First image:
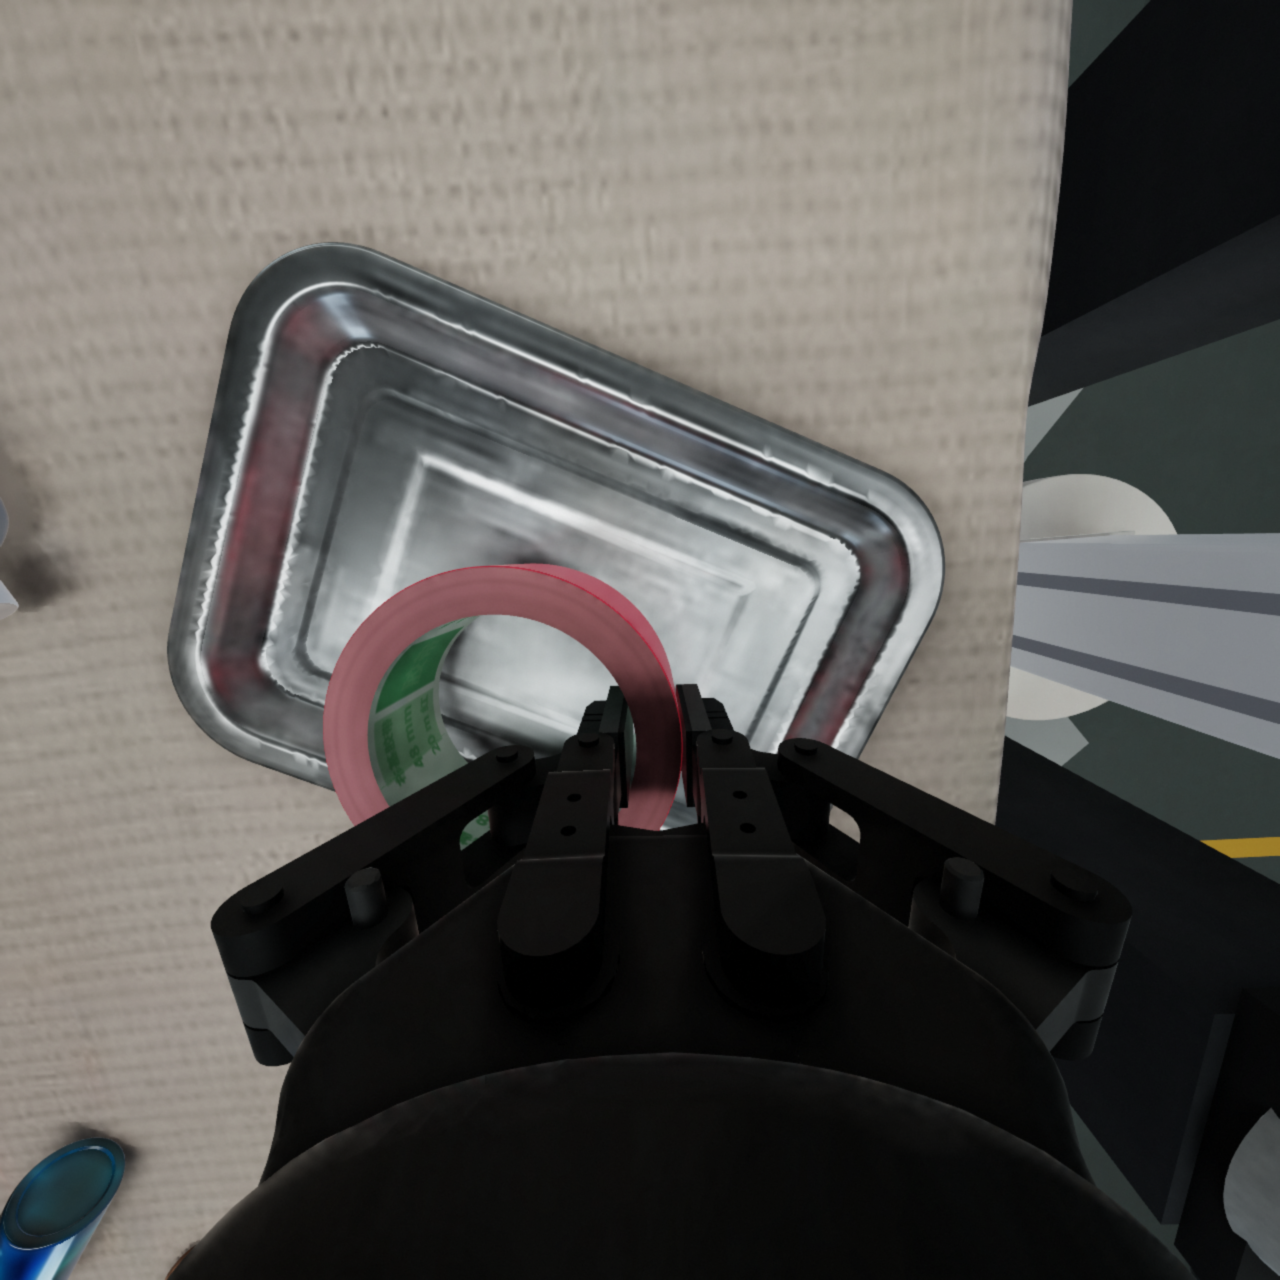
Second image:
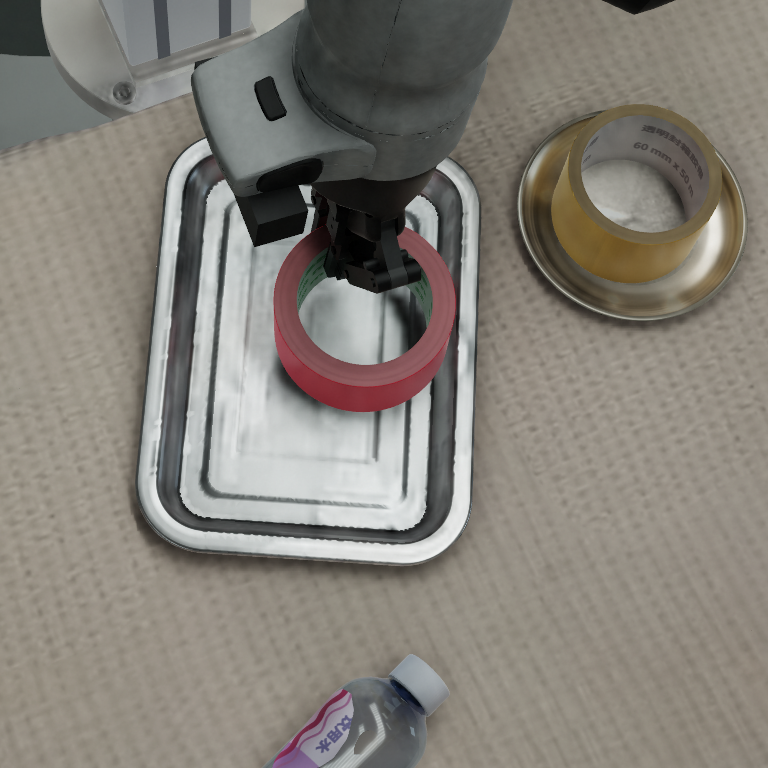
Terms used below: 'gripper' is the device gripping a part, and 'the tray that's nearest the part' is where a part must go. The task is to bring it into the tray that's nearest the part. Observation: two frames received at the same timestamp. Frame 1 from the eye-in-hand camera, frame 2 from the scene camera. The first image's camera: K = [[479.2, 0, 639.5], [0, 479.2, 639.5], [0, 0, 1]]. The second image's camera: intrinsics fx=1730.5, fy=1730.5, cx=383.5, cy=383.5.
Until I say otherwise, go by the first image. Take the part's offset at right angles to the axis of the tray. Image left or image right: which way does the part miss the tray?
Image left

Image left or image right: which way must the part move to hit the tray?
Image right

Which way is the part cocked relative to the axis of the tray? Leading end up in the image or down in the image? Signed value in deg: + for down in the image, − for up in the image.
2

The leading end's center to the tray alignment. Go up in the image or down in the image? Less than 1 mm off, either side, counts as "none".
Up

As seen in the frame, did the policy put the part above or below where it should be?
Below
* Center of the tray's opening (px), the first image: (545, 627)
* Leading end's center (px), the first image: (539, 700)
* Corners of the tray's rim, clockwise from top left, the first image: (282, 253), (941, 536), (746, 911), (184, 710)
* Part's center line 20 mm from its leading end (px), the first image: (525, 718)
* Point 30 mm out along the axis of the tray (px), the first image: (526, 644)
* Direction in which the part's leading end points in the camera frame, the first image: [0.02, -0.17, 0.99]
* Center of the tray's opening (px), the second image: (314, 339)
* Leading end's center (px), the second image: (361, 329)
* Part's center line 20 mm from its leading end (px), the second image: (363, 316)
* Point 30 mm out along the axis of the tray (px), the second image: (317, 319)
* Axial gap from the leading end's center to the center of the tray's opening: 2.6 mm
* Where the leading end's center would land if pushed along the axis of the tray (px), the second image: (361, 330)
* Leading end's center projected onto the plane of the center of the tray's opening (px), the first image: (540, 698)

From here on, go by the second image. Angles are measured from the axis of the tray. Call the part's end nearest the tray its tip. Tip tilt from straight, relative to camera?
2° away from the camera.

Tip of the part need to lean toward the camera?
Yes

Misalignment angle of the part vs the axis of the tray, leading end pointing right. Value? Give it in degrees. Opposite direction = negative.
1
